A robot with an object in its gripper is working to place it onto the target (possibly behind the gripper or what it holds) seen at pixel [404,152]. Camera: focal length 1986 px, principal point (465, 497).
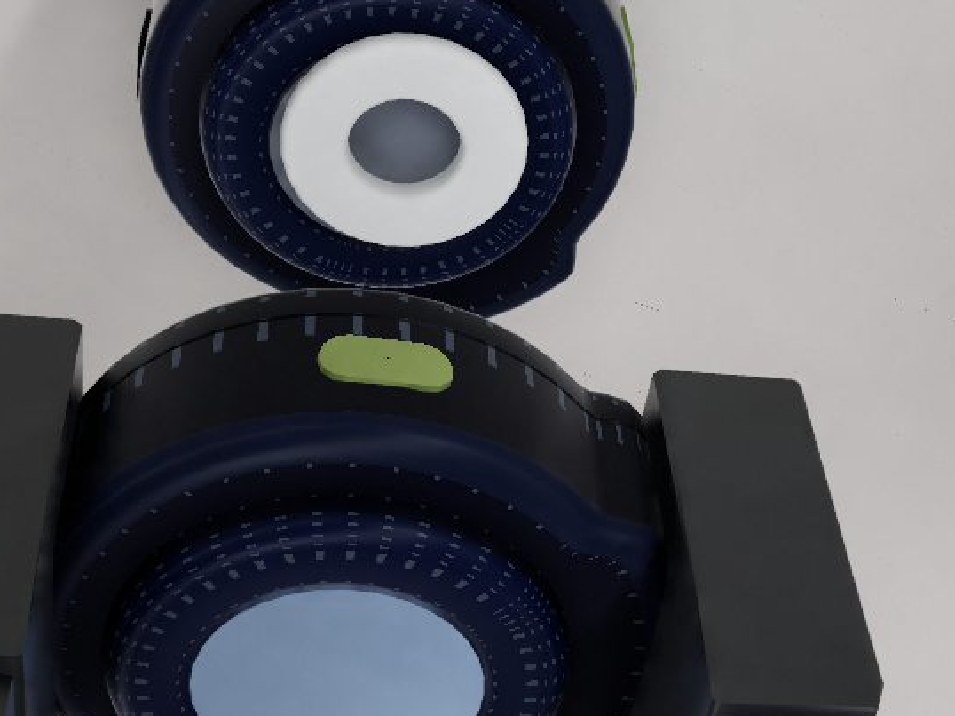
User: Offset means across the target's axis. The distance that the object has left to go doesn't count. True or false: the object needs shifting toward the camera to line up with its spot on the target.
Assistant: True
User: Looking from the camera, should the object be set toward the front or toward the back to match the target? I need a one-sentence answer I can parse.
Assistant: It should be set toward the front.
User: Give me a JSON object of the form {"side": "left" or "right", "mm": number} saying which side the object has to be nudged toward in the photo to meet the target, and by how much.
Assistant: {"side": "right", "mm": 2.3}
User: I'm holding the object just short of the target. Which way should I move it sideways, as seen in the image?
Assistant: Right.
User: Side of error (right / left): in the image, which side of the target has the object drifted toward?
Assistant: Left
